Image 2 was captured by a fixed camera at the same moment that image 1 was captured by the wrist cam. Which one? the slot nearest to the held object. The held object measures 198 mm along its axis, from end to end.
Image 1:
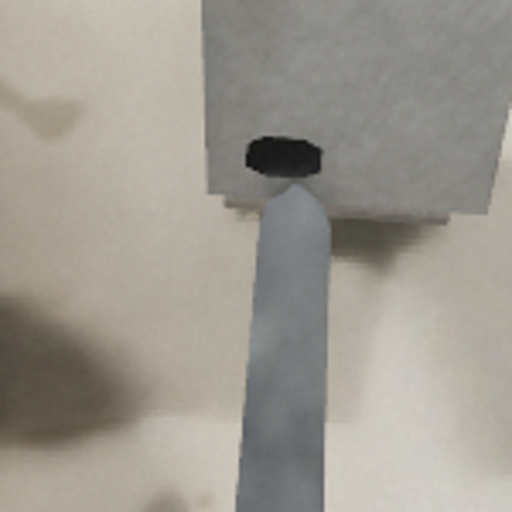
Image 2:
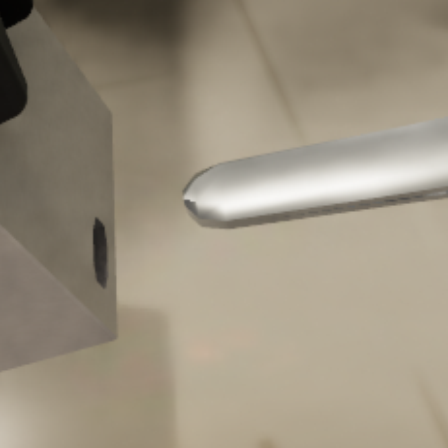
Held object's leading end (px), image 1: [296, 200]
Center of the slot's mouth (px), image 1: [284, 157]
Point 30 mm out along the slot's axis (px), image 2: [279, 196]

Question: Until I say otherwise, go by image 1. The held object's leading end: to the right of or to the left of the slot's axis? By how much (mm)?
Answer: 2.4 mm right

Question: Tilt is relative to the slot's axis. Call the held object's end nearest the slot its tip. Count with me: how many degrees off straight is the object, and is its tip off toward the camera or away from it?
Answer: 12 degrees, toward the camera.

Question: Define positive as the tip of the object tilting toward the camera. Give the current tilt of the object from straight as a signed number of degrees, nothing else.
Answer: 12

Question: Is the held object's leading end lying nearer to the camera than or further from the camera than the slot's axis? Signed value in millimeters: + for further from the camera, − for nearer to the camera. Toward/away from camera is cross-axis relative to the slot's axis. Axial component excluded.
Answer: -2.5

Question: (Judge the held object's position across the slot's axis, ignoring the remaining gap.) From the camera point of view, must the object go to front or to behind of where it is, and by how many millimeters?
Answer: To behind, 2.5 mm
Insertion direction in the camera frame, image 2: [-0.91, 0.27, 0.32]
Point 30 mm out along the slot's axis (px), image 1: [277, 276]
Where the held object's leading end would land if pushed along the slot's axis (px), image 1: [299, 138]
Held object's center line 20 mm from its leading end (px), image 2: [316, 179]
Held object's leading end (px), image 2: [185, 202]
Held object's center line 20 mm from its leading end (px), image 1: [290, 315]
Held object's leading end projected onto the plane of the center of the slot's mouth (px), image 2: [92, 232]
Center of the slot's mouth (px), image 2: [100, 252]
